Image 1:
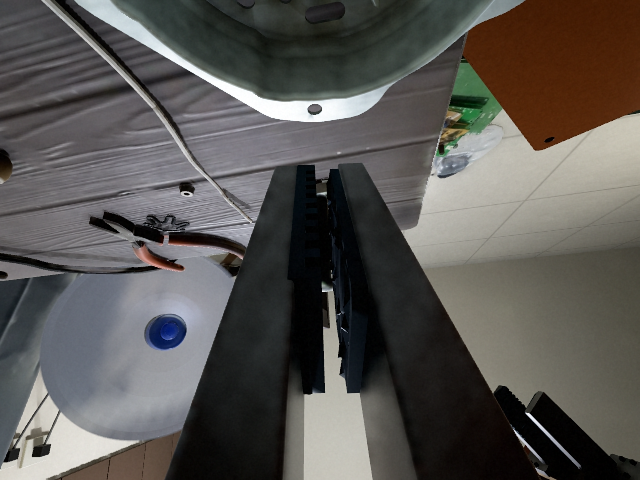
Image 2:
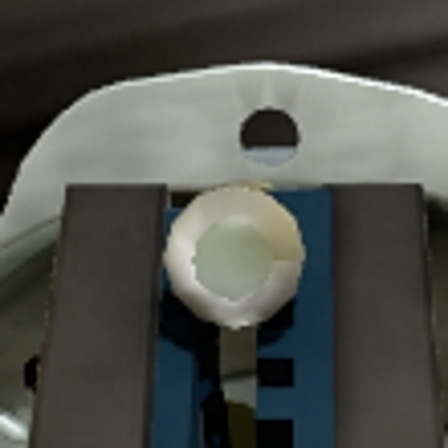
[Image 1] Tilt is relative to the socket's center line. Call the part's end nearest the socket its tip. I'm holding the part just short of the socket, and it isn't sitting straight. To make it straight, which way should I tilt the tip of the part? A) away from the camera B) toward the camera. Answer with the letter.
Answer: A
